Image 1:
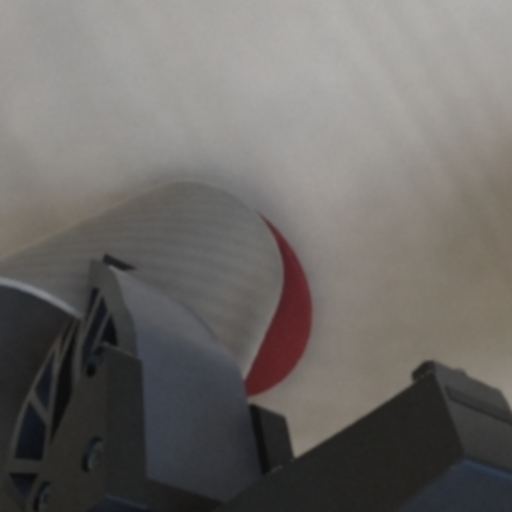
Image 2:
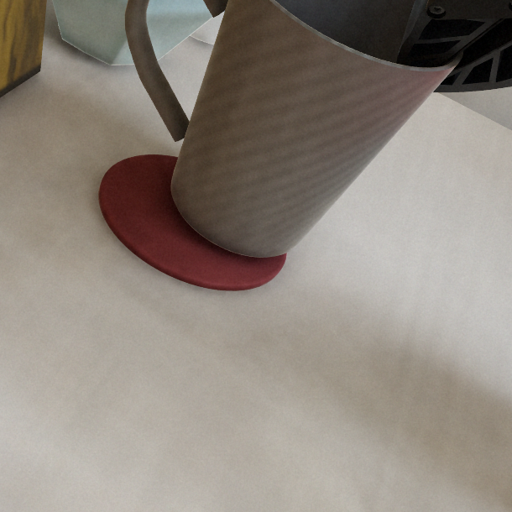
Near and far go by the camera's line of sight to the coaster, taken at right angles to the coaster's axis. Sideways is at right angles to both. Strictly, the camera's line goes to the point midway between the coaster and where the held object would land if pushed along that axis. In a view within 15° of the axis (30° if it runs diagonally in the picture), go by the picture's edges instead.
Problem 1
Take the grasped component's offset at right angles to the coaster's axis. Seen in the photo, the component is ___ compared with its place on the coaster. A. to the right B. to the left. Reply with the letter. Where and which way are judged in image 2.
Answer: A

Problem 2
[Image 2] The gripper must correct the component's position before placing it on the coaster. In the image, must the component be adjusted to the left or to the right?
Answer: To the left

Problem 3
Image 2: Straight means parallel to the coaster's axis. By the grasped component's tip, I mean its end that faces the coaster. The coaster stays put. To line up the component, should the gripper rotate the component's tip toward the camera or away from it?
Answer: Rotate the tip 3° toward the camera.

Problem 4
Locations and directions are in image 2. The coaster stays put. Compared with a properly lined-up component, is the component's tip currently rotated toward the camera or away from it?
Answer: The tip is rotated 3° away from the camera.

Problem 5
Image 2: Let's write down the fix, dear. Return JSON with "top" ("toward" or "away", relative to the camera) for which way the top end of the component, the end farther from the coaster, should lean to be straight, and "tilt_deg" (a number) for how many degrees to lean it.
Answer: {"top": "away", "tilt_deg": 3}

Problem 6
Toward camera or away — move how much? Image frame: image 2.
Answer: 13 mm toward the camera.

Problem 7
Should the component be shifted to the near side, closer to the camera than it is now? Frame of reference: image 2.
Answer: Yes
